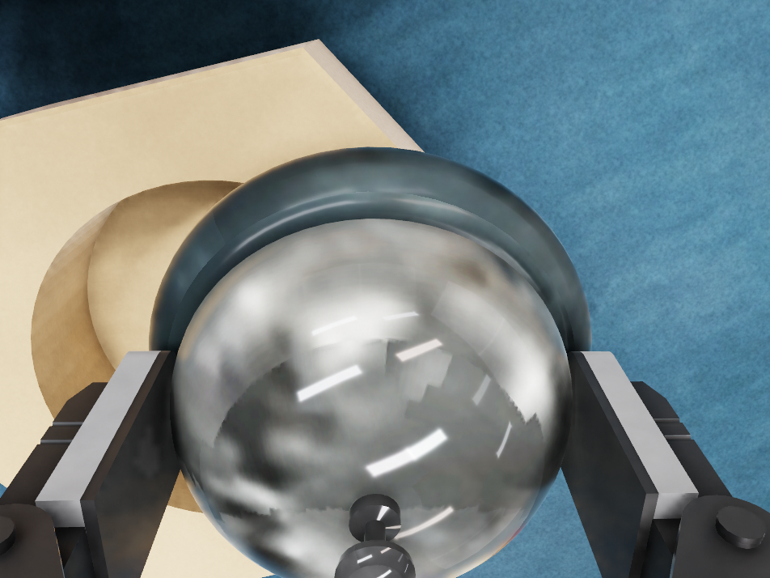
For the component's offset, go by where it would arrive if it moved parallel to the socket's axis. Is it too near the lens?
Yes
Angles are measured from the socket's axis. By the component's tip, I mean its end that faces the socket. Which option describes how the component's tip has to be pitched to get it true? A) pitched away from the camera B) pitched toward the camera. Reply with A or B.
A
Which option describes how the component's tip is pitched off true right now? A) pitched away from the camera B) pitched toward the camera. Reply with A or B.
B
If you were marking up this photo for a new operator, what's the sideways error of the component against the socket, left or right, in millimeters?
Right, 29.4 mm
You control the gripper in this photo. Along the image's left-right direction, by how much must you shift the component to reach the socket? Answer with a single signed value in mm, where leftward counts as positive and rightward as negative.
+29.4 mm
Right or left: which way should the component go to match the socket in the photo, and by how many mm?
Left, 29.4 mm
